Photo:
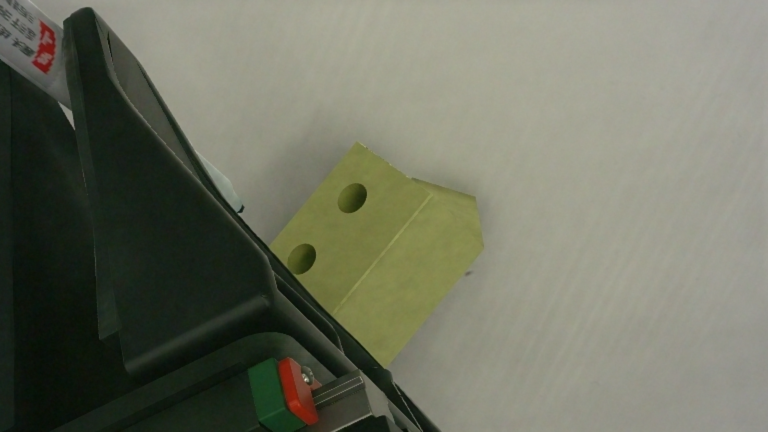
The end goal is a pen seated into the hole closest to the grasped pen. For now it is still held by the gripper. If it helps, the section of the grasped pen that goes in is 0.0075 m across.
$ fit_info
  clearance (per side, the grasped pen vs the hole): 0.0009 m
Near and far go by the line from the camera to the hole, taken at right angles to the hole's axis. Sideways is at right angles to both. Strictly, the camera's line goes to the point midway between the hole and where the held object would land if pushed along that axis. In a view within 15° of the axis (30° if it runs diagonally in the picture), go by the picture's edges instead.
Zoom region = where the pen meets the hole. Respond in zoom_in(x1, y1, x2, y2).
zoom_in(190, 200, 330, 340)
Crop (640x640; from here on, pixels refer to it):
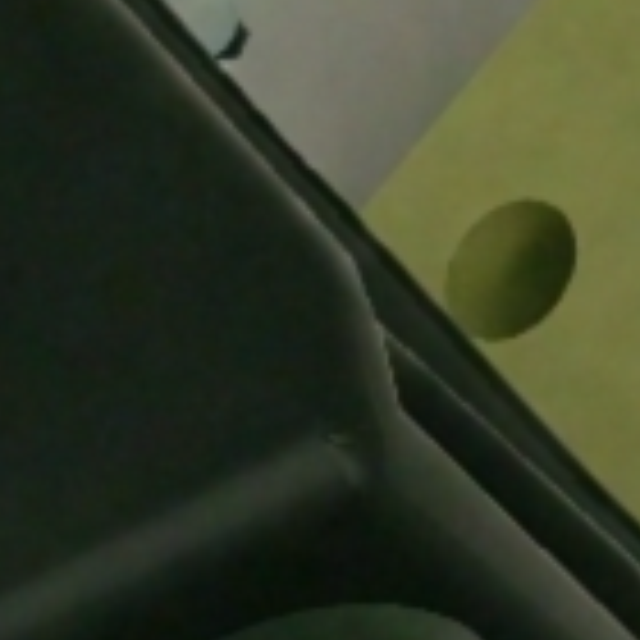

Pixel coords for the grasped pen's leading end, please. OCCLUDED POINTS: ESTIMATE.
[233, 49]

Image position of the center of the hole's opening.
[510, 269]

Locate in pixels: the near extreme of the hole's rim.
[557, 304]

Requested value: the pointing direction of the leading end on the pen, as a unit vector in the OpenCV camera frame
[0.30, 0.35, 0.89]

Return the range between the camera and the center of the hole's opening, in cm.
25.5 cm

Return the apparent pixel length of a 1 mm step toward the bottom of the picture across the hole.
16.8

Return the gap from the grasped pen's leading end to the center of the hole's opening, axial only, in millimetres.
29.2 mm

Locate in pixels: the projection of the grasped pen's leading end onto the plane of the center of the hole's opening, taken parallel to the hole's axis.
[519, 261]

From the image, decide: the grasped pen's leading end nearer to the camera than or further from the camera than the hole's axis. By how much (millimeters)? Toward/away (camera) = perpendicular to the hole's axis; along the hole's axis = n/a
Nearer, 0.2 mm

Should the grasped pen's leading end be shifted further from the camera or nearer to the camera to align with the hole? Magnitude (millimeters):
Further, 0.2 mm

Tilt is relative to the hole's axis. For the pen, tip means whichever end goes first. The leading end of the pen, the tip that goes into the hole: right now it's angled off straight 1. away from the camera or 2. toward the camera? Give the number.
1

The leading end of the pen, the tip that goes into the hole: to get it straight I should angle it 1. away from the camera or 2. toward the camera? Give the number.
2
